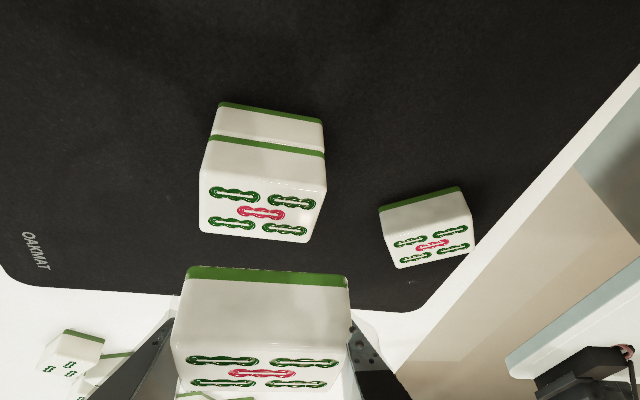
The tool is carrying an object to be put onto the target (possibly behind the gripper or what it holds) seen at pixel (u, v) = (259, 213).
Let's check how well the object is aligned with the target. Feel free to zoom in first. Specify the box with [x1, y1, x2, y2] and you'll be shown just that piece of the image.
[110, 80, 430, 400]
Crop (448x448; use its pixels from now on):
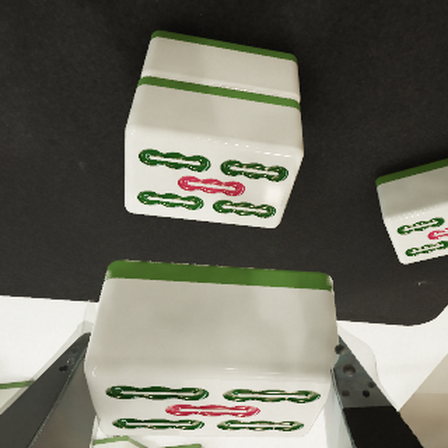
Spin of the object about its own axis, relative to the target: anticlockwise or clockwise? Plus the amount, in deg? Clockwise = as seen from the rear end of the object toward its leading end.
4° anticlockwise
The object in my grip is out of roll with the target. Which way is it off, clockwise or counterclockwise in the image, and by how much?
Counterclockwise, by 4°.
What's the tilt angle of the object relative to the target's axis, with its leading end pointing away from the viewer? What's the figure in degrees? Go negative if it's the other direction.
1
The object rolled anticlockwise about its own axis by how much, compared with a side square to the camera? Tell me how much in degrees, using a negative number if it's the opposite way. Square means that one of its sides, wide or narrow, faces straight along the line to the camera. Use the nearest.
-2
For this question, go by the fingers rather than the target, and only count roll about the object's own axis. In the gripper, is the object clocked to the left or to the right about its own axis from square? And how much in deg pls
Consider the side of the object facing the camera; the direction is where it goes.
8° right
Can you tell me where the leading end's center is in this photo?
(218, 306)
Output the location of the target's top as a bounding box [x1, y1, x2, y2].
[122, 127, 305, 232]
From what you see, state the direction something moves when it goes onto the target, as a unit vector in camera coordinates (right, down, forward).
[-0.04, -0.72, 0.69]
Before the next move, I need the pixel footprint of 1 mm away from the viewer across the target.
2.5
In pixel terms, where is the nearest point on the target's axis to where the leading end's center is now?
(198, 306)
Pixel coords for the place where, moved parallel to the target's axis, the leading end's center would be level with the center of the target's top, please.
(226, 186)
